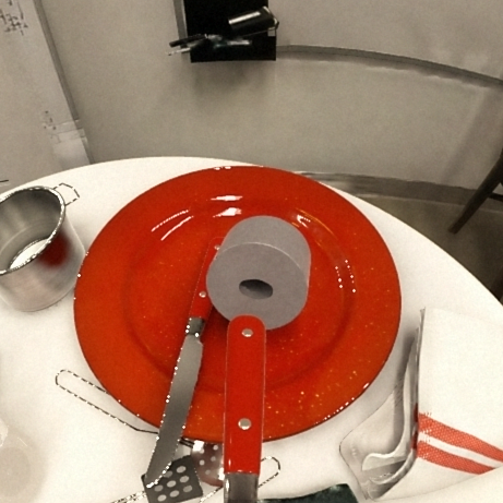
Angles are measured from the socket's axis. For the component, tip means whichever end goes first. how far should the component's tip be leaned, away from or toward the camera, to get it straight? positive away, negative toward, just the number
+4°
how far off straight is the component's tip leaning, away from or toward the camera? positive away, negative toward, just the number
-4°
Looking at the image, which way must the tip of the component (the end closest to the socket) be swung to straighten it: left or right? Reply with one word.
right
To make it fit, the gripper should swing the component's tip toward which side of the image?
Right
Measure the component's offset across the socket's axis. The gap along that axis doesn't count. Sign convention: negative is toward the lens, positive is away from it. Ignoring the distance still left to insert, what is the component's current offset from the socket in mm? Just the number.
-5
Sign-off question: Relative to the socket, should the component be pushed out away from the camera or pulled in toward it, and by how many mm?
Out away from the camera, 5 mm
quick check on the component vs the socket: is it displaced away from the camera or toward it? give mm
toward the camera, 5 mm
